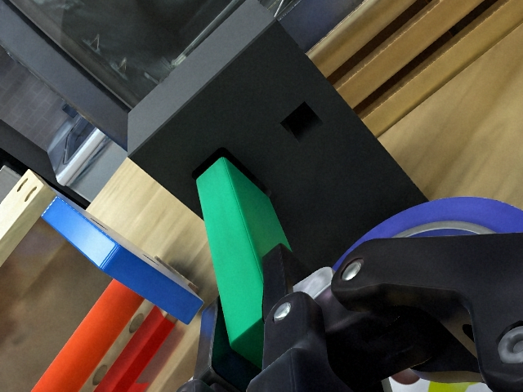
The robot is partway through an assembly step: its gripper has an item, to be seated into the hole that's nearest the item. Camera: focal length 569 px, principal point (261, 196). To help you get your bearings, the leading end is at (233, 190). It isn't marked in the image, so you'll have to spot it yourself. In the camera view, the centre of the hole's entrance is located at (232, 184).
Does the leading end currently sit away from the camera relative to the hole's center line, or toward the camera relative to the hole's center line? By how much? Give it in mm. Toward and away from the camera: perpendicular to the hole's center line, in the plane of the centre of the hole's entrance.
Toward, 1.9 mm

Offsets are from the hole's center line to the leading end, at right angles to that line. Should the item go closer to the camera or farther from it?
Farther

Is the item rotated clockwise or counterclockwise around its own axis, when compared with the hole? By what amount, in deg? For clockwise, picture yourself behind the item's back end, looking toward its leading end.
Counterclockwise, 0.5 degrees

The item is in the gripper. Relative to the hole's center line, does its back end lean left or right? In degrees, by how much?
0.0 degrees
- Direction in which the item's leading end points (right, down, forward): [-0.19, -0.47, 0.86]

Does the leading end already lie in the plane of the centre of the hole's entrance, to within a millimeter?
No
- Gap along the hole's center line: 8.5 mm
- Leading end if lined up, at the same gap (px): (235, 194)
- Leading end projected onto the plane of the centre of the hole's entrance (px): (230, 180)
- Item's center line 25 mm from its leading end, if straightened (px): (244, 224)
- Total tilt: 0.5 degrees
